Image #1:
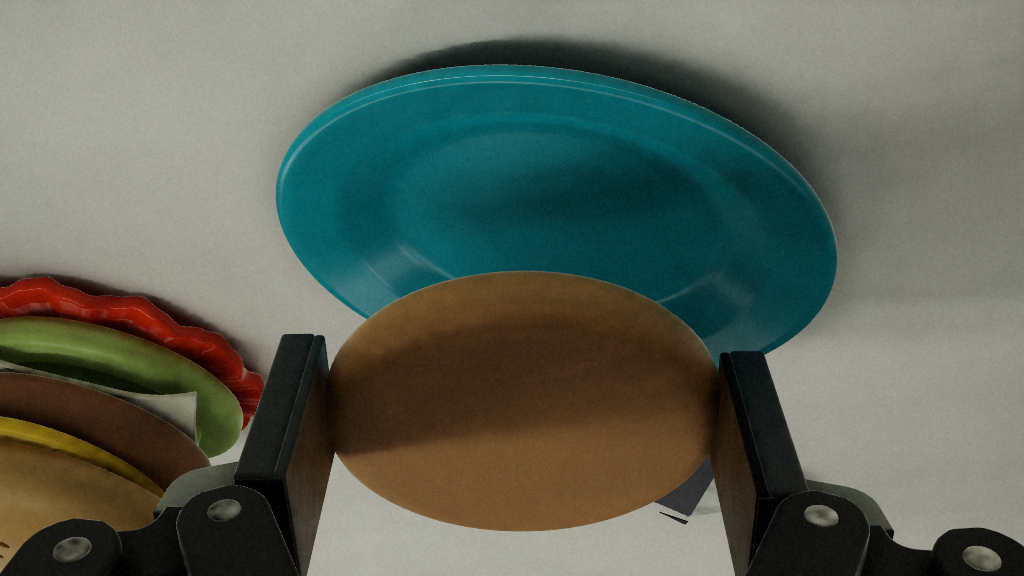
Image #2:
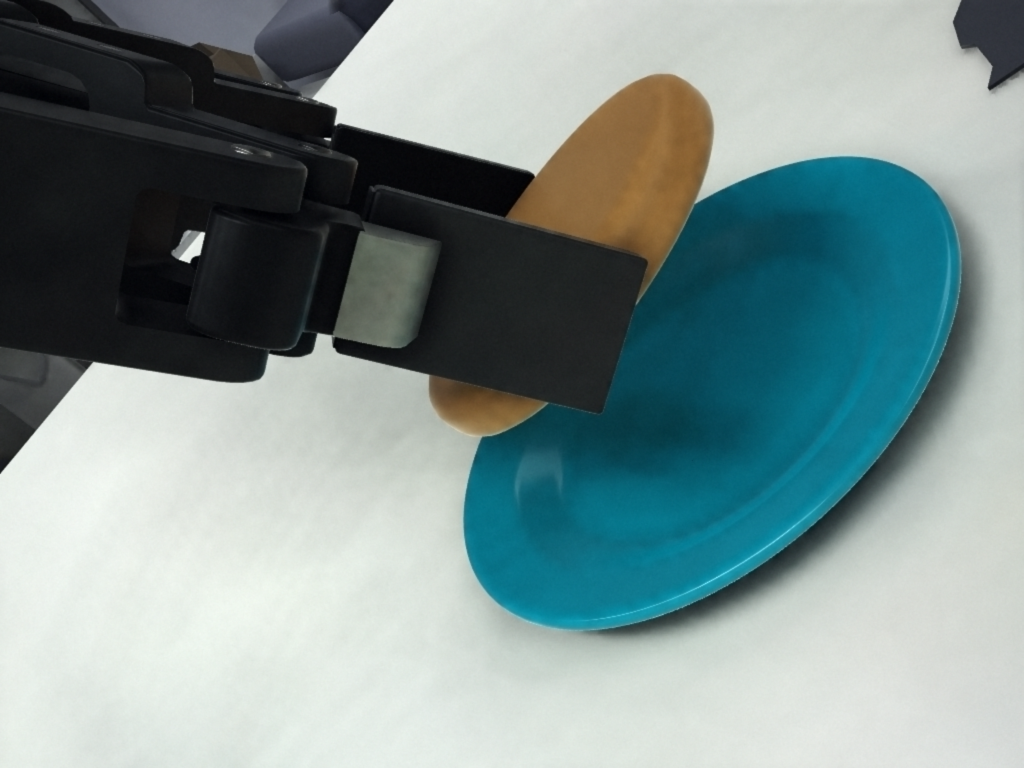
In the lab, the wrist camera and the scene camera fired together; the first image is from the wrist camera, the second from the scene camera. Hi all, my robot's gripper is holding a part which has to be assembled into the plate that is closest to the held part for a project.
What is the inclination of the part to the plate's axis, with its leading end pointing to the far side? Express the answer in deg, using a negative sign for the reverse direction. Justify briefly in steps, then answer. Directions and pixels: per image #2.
If it were straight, the part would be seen about 65° from end-on
It's seen about 74° from end-on
Its back end leans 74 - 65 = 9° to the far side, so its leading end points to the near side
Final answer: -9

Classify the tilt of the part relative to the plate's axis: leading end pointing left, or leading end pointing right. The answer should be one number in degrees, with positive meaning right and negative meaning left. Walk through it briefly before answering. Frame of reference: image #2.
Leading end at (587,271)
10 mm back along its center line: (538,236)
If it were straight, that would be at (548,230)
The difference has a component of 12.0 px left
At about 6.32 px/mm, that's 12.0 / 6.32 = 1.9 mm
Its back end leans asin(1.9 / 10) = 11° that way, so its leading end points right
Final answer: +11

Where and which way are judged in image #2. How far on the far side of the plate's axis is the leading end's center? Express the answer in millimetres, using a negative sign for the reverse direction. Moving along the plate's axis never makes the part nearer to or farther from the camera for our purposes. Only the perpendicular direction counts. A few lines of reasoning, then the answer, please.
Image #2: leading end at (587,271), plate at (682,371)
Image #1: leading end at (522,390), plate at (546,260)
Let g be the gap along the axis, d the offset away from image #2's camera, and s the offset to the right in image #2
s ≈ 0.0 mm
In image #2 it looks 22.2 mm out along the axis: 0.85 g + 0.52 d = 22.2
In image #1 it looks -0.4 mm across the axis (right is positive): 1.0 d + 0.05 s = -0.4
Solving: g = 26.4 mm, d = -0.4 mm
Final answer: -0.4

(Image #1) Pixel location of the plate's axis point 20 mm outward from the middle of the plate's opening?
(530,358)

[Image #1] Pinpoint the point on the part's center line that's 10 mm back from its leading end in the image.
(523,440)

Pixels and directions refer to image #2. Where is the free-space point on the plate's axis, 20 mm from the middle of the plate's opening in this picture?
(610,295)

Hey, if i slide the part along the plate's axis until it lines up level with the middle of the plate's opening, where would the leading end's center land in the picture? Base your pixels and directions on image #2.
(683,372)

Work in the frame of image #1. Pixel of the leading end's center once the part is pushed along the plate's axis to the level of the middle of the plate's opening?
(544,260)

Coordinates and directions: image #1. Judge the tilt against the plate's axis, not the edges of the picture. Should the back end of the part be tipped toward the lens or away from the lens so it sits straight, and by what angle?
Away from the lens, 12°
